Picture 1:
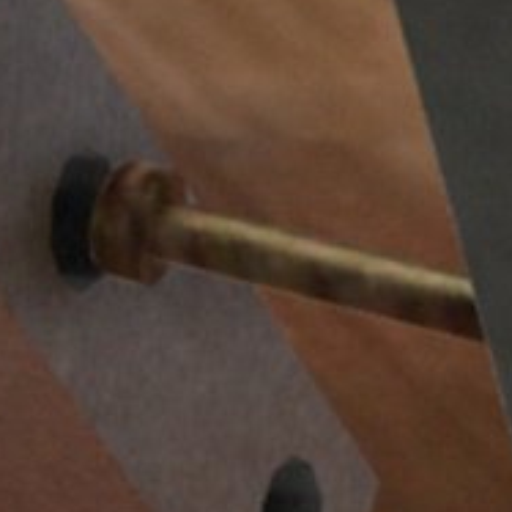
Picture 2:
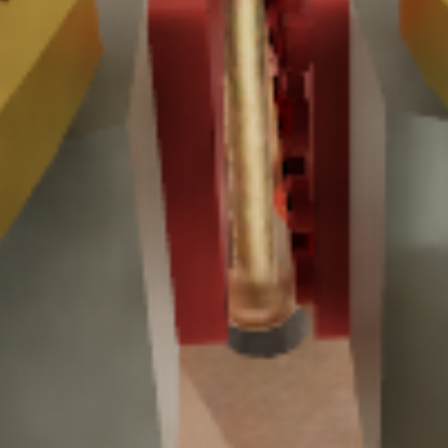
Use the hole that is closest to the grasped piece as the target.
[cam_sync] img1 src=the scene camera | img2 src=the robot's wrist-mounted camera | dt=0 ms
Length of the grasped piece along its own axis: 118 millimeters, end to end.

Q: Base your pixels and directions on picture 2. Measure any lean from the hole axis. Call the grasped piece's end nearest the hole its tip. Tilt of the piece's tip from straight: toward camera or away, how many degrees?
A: Toward, 11.2°
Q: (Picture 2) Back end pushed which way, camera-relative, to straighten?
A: Toward the camera.
